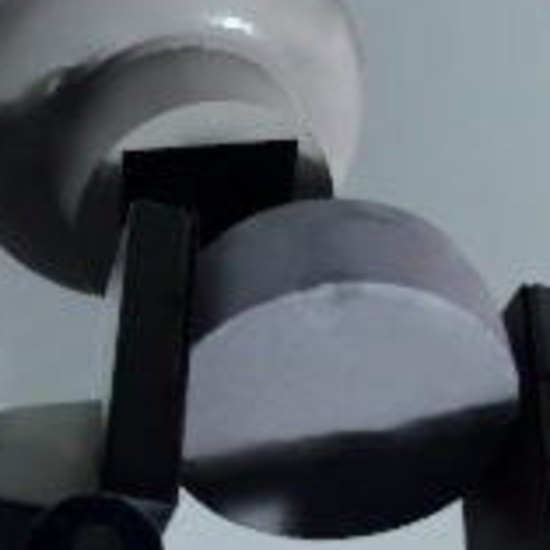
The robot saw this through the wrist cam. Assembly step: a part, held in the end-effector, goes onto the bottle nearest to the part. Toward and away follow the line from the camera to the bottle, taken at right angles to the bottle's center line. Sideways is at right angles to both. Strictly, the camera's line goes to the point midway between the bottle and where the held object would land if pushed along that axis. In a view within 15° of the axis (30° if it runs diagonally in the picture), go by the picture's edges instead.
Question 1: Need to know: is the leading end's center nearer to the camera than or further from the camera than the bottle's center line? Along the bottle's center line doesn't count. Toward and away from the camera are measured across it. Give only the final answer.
Further

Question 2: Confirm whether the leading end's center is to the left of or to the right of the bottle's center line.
Right

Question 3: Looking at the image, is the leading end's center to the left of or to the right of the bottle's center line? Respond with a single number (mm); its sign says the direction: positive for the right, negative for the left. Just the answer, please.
7.4

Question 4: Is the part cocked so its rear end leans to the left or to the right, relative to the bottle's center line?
Left

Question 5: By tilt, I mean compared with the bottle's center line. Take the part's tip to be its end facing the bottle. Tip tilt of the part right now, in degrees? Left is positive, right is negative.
-13°
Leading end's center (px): x=325, y=324
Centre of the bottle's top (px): x=207, y=221
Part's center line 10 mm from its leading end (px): x=333, y=383
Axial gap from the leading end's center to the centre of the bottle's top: 14.2 mm
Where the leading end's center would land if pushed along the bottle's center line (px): x=291, y=256
